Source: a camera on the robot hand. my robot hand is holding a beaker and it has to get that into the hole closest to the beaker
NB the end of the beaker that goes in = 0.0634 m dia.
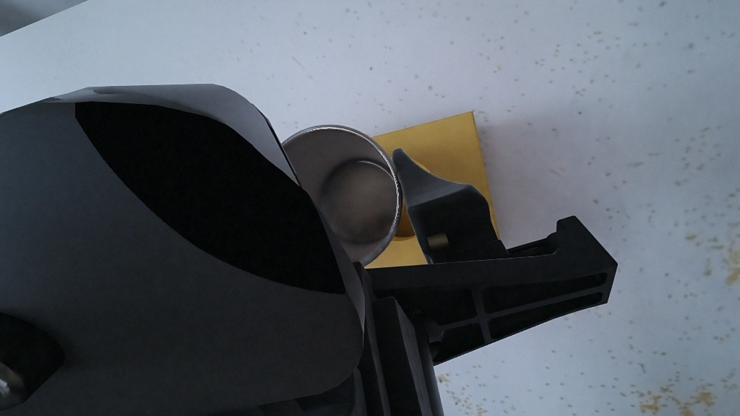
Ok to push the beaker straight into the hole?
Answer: No. Tilt the beaker's tail end 4 degrees to the left, pivoting on its leading end. Move the beaker 22 mm to the right and 2 mm toward the top of the picture. Then slide it straight in.
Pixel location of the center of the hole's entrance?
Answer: (395, 198)
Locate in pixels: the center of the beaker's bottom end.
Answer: (361, 201)
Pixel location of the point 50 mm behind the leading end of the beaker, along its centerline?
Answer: (343, 200)
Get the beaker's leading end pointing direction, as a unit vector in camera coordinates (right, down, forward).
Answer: [0.17, -0.02, 0.98]
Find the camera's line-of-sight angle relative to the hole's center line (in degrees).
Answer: 9 degrees
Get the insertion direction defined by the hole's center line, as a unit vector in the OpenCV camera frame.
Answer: [0.24, 0.00, 0.97]
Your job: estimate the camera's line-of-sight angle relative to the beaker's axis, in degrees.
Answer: 12 degrees
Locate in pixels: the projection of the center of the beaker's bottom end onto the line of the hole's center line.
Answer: (391, 198)
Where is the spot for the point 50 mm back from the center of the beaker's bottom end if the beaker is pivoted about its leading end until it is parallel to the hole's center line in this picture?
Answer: (337, 198)
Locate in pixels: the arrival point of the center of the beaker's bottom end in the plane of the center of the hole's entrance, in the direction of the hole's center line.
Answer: (367, 201)
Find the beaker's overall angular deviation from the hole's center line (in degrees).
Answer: 4 degrees
